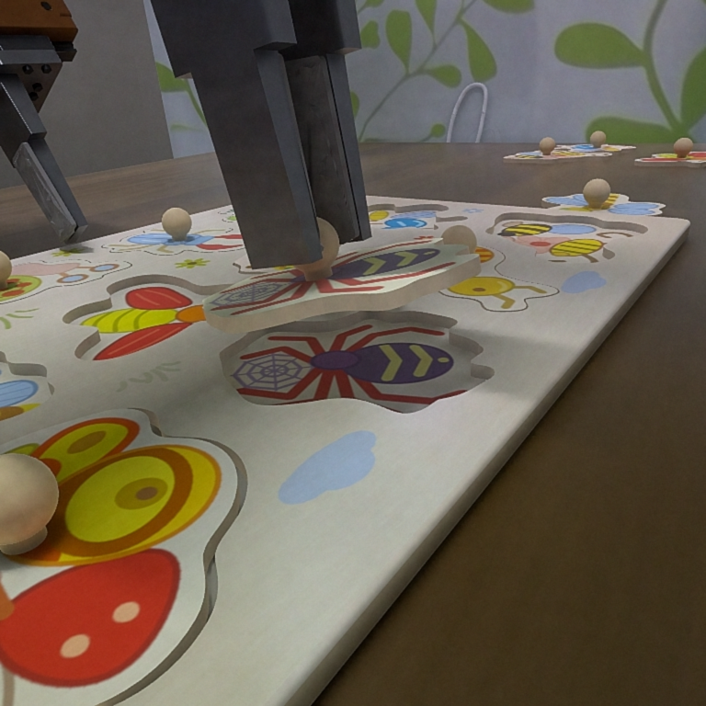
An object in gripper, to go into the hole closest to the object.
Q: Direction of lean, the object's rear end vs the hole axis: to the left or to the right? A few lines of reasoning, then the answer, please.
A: Lower end at [340, 287]
10 mm back along its center line: [330, 245]
If it were straight, that would be at [337, 245]
The difference has a component of 7.2 px to the left
At about 4.46 px/mm, that's 7.2 / 4.46 = 1.6 mm
Its rear end leans asin(1.6 / 10) = 9° that way, so its lower end points to the right
Answer: Left
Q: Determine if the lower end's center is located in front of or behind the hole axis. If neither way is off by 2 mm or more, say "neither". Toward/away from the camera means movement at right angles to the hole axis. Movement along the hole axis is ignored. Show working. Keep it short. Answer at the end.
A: Lower end at [340, 287], hole at [354, 353]
Gap along the axis ≈ 16.5 mm
Pushed straight in, it lands at [344, 353]
Its miss has a component of 0.9 px away from the viewer
Scale that way ≈ 1.72 px/mm
Offset = 0.9 / 1.72 = 0.5 mm
Answer: neither
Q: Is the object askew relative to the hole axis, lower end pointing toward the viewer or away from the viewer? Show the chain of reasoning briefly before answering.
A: If it were straight, the object would be seen about 72° from end-on
It's seen about 79° from end-on
Its rear end leans 79 - 72 = 7° away from the viewer, so its lower end points toward the viewer
Answer: Toward
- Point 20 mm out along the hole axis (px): [349, 273]
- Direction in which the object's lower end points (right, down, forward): [0.21, 0.93, 0.31]
